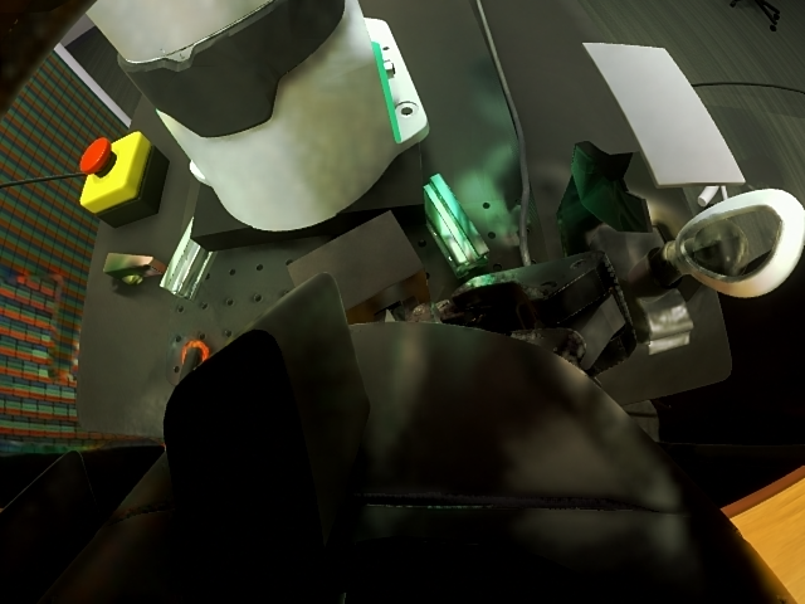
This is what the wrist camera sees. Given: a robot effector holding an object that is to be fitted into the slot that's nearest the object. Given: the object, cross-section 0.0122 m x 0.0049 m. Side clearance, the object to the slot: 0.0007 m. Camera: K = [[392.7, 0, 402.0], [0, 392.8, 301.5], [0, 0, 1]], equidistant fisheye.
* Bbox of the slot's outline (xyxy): [374, 301, 400, 317]
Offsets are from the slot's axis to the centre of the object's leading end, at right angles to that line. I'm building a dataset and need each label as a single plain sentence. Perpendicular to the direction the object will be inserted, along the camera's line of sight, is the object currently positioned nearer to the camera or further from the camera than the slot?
It is positioned nearer to the camera.
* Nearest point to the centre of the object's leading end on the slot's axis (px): [389, 313]
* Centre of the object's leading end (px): [398, 306]
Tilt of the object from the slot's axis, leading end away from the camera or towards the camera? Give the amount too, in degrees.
5° towards
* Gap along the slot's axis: 2.5 mm
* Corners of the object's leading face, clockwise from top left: [387, 311], [407, 300], [408, 302], [389, 313]
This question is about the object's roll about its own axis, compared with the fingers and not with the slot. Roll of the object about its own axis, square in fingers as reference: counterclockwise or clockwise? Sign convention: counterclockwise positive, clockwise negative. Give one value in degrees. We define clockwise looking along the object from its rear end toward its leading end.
-7
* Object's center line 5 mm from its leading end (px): [402, 315]
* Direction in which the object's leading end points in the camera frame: [-0.46, -0.85, 0.24]
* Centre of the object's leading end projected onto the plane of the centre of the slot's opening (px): [395, 302]
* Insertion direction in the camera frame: [-0.45, -0.83, 0.32]
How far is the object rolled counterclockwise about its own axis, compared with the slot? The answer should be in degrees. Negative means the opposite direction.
1
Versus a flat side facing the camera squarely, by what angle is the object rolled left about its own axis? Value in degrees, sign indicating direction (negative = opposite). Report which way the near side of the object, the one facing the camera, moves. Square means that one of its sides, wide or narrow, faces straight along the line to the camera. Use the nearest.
0
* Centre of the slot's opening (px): [387, 309]
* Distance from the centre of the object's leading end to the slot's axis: 6.0 mm
